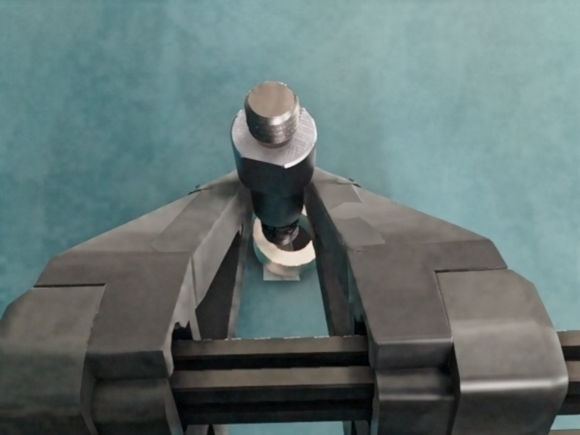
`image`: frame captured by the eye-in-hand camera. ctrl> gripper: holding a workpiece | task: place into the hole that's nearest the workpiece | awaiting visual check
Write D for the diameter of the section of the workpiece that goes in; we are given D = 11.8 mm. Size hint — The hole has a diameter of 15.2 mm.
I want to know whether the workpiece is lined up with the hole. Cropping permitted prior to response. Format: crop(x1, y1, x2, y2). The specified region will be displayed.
crop(200, 150, 340, 290)
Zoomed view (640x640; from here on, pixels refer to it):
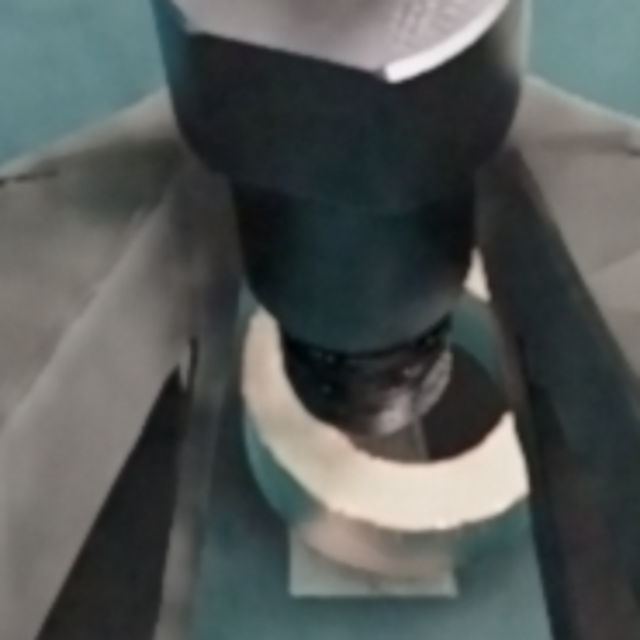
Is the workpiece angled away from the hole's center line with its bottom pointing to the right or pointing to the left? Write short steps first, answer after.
Bottom at (368, 369)
30 mm back along its center line: (353, 159)
If it were straight, that would be at (390, 161)
The difference has a component of 36.3 px to the left
At about 16.85 px/mm, that's 36.3 / 16.85 = 2.2 mm
Its top leans asin(2.2 / 30) = 4° that way, so its bottom points to the right
Answer: Right
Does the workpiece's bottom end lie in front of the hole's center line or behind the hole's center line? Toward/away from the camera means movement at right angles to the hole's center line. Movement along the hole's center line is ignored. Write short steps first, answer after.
Bottom at (368, 369), hole at (414, 368)
Gap along the axis ≈ 7.8 mm
Pushed straight in, it lands at (363, 413)
Its miss has a component of 50.5 px toward the viewer
Scale that way ≈ 12.49 px/mm
Offset = 50.5 / 12.49 = 4.0 mm
Answer: In front
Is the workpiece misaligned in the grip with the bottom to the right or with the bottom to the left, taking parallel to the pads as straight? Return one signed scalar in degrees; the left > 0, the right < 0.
+1
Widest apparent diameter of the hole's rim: 208 px
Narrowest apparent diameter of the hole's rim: 188 px
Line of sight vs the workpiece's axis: 25 degrees
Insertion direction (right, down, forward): [-0.06, 0.43, 0.90]
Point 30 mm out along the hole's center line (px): (442, 172)
